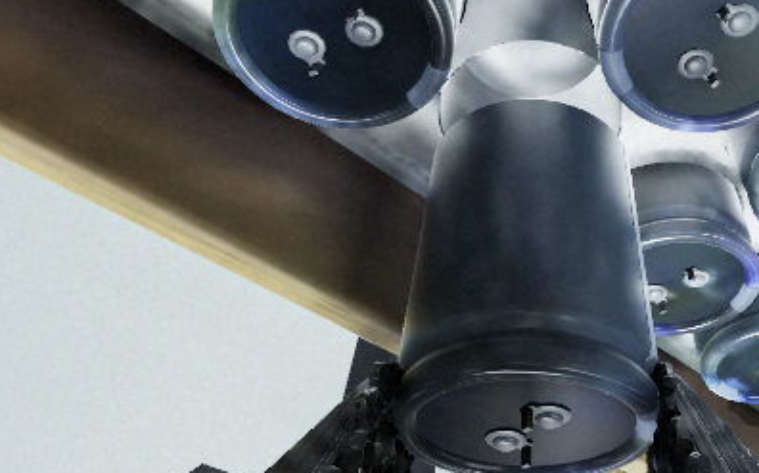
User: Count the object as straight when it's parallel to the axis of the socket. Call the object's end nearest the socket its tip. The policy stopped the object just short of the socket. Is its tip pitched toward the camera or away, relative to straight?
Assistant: Its tip is pitched toward the camera.
